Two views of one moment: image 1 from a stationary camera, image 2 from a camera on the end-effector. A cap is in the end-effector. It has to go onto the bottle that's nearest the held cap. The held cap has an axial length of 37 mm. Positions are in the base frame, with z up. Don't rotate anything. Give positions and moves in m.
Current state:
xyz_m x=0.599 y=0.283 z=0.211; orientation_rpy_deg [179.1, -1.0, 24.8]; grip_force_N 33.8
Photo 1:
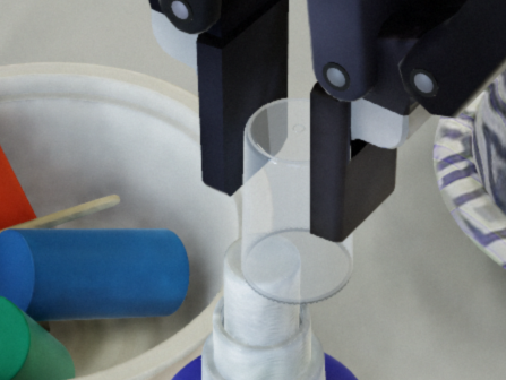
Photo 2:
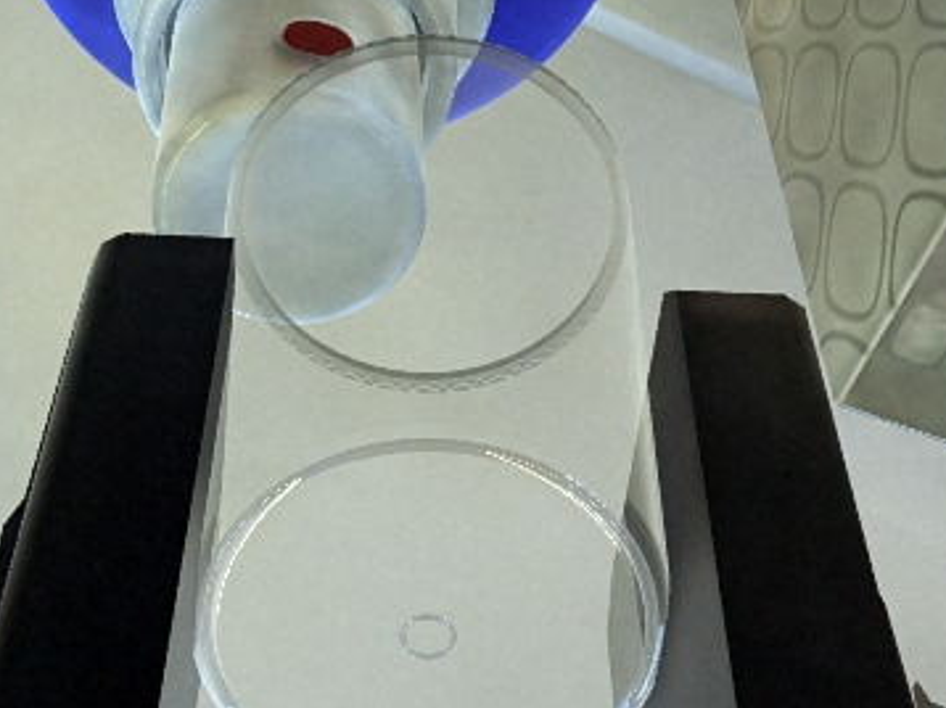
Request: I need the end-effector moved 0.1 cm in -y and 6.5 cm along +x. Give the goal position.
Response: x=0.664 y=0.282 z=0.211
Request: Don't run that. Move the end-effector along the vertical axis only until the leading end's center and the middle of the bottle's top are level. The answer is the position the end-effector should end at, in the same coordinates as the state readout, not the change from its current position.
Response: x=0.599 y=0.283 z=0.210
